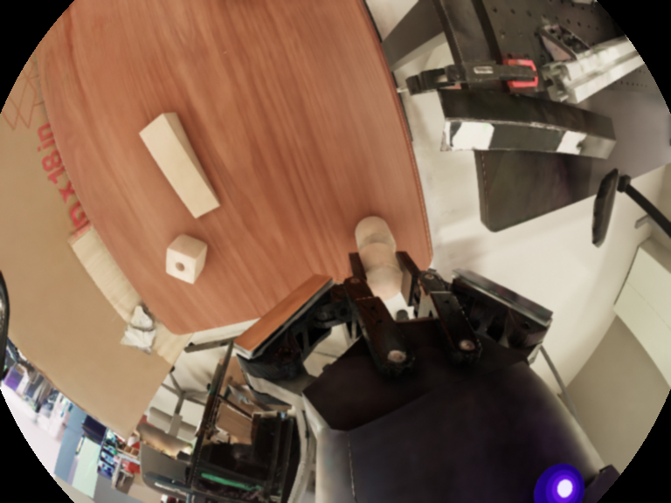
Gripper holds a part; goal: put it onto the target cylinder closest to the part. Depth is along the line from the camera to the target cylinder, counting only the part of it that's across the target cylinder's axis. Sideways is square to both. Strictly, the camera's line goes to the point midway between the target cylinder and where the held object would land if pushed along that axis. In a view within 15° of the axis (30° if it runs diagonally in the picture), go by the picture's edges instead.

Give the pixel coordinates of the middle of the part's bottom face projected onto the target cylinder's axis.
(380, 256)
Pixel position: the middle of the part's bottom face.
(375, 260)
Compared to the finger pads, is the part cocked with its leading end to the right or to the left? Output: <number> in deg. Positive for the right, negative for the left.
0
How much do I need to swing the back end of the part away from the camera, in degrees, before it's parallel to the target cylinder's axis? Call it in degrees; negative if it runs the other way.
+2
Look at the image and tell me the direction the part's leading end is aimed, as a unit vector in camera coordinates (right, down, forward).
[-0.04, -0.48, 0.87]
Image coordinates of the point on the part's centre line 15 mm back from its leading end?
(379, 271)
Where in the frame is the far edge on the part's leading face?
(380, 275)
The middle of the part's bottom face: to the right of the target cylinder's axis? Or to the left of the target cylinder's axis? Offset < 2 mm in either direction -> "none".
Left
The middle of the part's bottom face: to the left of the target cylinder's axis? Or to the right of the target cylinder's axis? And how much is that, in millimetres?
4.2 mm left
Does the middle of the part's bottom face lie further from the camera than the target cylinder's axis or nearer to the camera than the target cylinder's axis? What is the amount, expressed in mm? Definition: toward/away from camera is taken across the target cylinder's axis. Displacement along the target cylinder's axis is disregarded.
1.7 mm further
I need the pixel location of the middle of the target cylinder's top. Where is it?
(377, 249)
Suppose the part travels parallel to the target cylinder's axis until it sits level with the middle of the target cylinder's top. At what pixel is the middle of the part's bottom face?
(373, 253)
